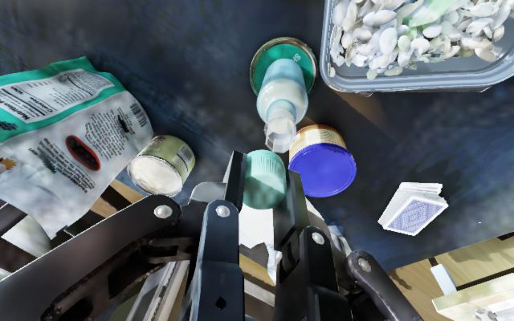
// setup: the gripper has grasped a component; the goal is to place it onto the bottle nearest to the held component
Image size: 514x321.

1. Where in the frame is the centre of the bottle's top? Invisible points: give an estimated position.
(279, 141)
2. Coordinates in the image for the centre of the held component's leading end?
(262, 167)
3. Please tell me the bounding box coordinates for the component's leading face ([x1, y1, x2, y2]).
[240, 149, 284, 184]
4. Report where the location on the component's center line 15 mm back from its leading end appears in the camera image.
(261, 185)
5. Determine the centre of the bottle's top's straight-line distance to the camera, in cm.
15.6 cm
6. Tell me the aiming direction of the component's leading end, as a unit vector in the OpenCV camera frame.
[0.03, -0.58, 0.81]
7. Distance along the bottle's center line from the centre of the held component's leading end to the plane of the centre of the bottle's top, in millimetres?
34.9 mm
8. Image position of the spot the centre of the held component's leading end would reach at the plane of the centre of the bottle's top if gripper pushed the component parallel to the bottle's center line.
(266, 137)
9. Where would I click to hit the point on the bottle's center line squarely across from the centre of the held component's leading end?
(277, 172)
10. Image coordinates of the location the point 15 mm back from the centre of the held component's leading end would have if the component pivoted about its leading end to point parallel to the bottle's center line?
(259, 185)
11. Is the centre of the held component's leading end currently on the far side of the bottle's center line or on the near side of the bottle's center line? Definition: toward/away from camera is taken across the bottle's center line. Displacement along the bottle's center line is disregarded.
near side
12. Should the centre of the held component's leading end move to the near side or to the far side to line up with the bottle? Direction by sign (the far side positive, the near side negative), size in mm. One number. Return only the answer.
+1.8
